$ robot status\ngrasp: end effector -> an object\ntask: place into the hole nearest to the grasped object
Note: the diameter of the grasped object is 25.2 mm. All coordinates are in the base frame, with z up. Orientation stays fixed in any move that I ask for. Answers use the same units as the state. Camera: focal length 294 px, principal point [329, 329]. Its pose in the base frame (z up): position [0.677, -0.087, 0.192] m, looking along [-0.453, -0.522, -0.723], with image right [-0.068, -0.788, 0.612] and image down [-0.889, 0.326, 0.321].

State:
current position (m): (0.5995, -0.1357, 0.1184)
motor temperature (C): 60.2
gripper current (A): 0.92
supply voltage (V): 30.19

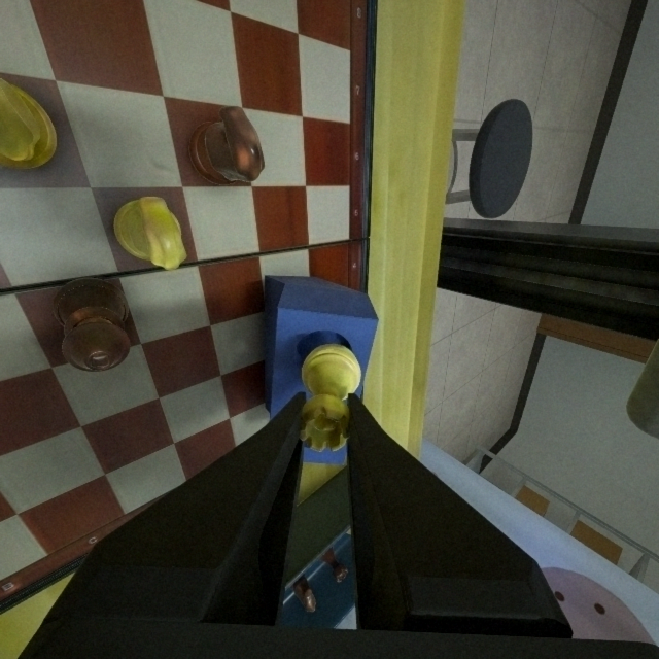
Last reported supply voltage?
30.19 V
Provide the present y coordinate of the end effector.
-0.1357 m
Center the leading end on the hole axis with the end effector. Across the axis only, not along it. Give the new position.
(0.5975, -0.1327, 0.1162)
